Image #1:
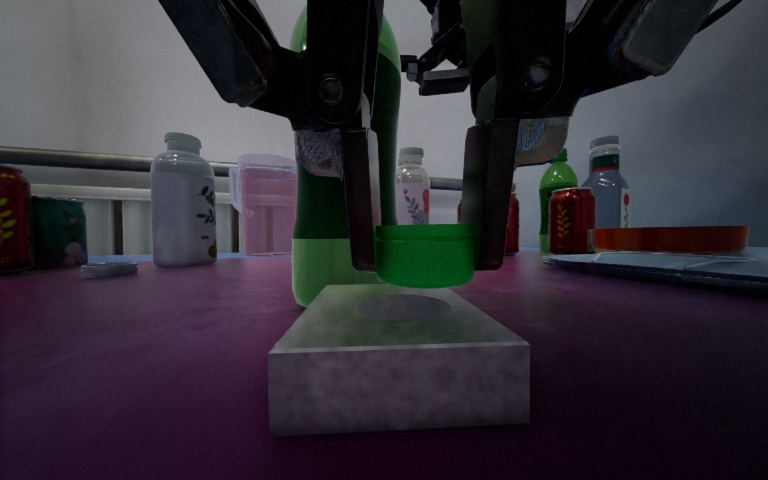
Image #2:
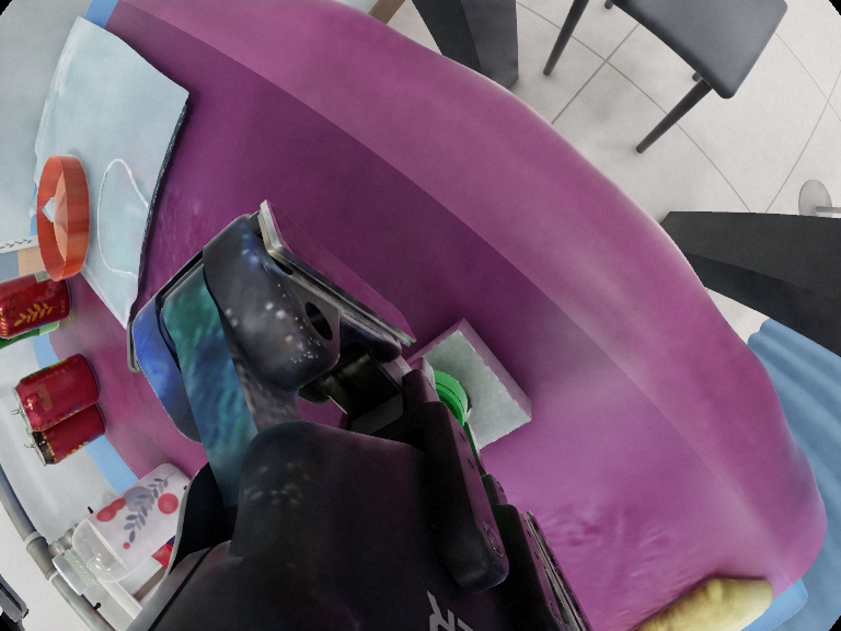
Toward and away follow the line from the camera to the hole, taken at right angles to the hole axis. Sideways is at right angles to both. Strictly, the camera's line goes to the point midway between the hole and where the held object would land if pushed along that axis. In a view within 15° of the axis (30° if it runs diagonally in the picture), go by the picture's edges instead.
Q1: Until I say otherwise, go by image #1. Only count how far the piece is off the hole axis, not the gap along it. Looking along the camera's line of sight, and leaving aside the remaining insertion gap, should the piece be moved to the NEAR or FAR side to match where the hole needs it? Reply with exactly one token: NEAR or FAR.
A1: FAR
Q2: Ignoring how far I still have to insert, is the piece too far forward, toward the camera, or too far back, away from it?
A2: It's too far forward.
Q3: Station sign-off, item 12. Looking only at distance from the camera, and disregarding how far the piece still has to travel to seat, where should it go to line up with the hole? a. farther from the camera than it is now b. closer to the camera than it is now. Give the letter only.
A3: a
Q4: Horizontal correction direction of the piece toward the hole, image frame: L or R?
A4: L
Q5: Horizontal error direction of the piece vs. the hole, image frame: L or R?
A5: R
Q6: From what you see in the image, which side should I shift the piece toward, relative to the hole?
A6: The left
